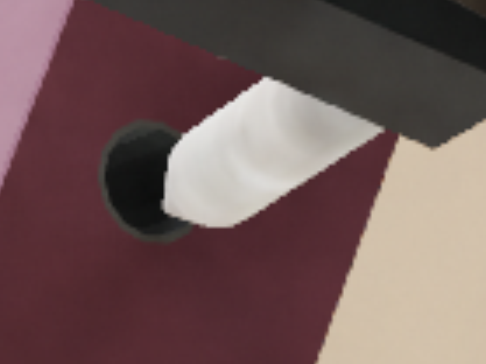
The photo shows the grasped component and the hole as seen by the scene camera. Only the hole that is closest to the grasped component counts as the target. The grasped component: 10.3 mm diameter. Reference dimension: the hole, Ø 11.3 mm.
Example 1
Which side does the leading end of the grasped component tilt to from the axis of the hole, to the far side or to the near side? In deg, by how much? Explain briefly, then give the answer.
Leading end at (169, 208)
30 mm back along its center line: (254, 150)
If it were straight, that would be at (328, 149)
The difference has a component of 64.2 px to the near side
At about 8.51 px/mm, that's 64.2 / 8.51 = 7.5 mm
Its rear end leans asin(7.5 / 30) = 14° that way, so its leading end points to the far side
Final answer: 14 deg to the far side

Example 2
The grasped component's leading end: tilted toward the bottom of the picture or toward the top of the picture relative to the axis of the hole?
Down

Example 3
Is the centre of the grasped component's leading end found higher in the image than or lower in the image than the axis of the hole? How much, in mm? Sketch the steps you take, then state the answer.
Leading end at (169, 208), hole at (152, 181)
Gap along the axis ≈ 0.9 mm
Pushed straight in, it lands at (165, 209)
Its miss has a component of 30.9 px toward the bottom of the picture
Scale that way ≈ 9.9 px/mm
Offset = 30.9 / 9.9 = 3.1 mm
Final answer: 3.1 mm lower
